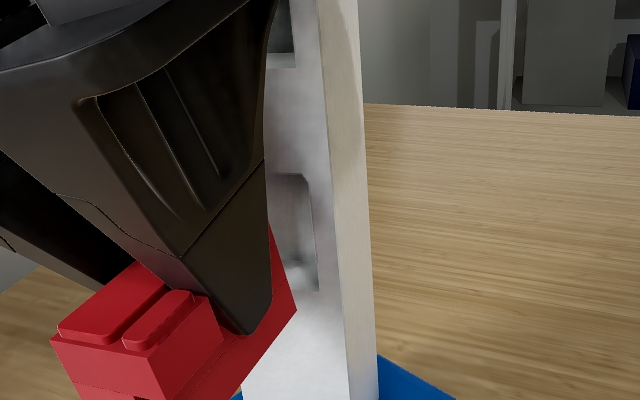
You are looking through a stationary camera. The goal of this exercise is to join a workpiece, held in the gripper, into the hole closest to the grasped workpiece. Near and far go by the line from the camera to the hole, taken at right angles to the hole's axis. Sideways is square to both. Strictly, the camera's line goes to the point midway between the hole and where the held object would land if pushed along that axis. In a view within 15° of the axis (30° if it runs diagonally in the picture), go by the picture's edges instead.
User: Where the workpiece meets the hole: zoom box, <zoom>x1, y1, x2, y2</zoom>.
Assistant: <zoom>80, 60, 420, 400</zoom>
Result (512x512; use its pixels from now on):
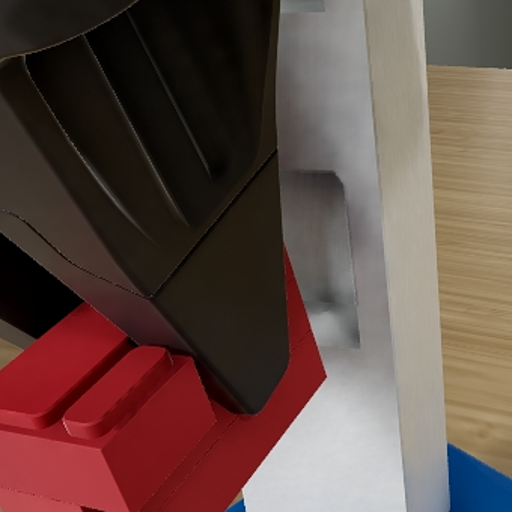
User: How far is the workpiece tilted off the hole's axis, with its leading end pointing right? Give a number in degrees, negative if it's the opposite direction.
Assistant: 9
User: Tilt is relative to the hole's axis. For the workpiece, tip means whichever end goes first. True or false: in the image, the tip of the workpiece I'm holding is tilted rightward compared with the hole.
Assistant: True
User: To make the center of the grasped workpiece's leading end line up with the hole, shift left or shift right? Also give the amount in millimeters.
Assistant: 2.2 mm right
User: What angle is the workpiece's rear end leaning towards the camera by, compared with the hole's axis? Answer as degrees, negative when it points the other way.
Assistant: -8
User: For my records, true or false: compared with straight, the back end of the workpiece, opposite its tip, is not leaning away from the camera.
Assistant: False
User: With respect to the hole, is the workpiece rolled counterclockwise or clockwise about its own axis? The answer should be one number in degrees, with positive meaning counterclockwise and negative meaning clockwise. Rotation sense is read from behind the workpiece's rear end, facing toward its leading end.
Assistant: 9
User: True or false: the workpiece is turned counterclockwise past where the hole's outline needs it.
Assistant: True
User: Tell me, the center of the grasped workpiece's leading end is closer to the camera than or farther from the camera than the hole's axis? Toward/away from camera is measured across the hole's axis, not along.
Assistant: Farther
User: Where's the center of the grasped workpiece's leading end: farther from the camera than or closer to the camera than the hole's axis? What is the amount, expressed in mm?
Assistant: 1.4 mm farther
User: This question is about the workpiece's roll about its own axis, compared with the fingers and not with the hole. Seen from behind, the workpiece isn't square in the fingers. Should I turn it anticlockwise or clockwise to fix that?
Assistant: anticlockwise
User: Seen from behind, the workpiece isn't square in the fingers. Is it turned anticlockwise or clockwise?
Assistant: clockwise
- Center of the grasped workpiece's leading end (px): [260, 294]
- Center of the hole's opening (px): [296, 261]
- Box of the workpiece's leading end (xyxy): [190, 208, 327, 377]
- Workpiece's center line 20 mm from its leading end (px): [185, 372]
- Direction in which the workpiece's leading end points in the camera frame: [0.44, -0.48, 0.76]
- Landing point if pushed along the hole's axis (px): [282, 260]
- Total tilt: 12°
